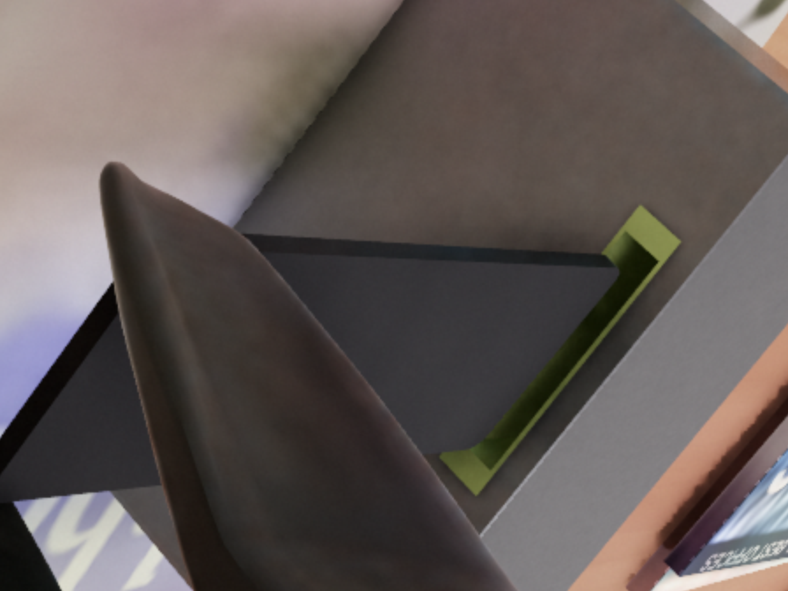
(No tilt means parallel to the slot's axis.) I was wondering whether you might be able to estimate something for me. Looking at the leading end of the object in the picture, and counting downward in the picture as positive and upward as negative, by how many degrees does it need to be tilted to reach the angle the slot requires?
+4°
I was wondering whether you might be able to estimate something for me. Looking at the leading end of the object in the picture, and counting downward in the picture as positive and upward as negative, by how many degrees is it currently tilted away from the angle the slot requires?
-4°
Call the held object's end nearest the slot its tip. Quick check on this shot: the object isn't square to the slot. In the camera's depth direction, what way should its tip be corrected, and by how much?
Away from the camera, 6°
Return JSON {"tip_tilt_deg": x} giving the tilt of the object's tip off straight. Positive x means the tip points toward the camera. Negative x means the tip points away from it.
{"tip_tilt_deg": 6}
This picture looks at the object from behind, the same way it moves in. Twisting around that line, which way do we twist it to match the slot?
Counterclockwise.
